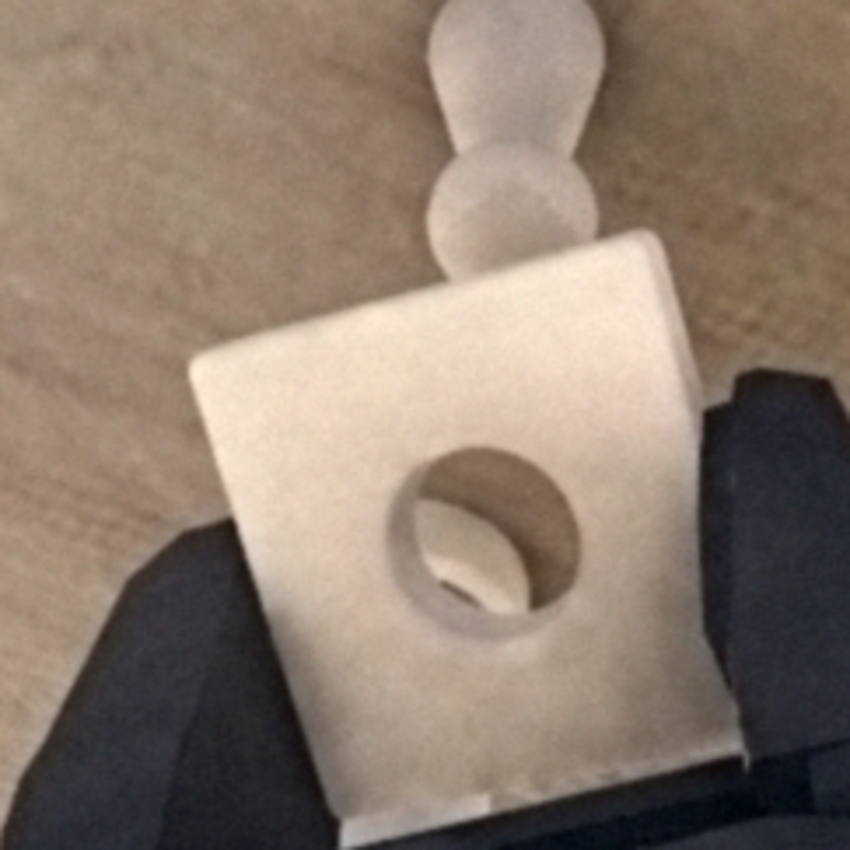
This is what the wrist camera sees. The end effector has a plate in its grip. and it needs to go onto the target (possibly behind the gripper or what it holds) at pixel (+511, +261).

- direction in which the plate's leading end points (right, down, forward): [0.21, -0.20, 0.96]
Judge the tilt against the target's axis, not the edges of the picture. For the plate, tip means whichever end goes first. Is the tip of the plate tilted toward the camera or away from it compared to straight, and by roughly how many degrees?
Away from the camera, 24°
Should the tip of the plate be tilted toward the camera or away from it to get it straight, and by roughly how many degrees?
Toward the camera, 24°
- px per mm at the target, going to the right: 8.8
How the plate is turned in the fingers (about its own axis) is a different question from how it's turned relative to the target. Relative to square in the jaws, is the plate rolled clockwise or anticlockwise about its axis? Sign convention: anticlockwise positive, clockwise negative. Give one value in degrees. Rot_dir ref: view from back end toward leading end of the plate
-2
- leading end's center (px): (502, 520)
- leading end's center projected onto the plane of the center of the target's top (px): (508, 288)
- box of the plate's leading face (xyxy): [223, 218, 791, 791]
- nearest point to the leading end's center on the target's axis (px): (505, 491)
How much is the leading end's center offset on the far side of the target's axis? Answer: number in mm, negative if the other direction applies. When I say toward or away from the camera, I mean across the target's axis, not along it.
3.4
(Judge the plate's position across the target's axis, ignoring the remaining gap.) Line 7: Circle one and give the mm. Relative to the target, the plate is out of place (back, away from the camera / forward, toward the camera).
Back, away from the camera, 3.4 mm
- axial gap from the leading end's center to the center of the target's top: 44.2 mm
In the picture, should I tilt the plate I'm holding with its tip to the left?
Yes
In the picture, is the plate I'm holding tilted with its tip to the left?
No
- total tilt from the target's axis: 27 deg
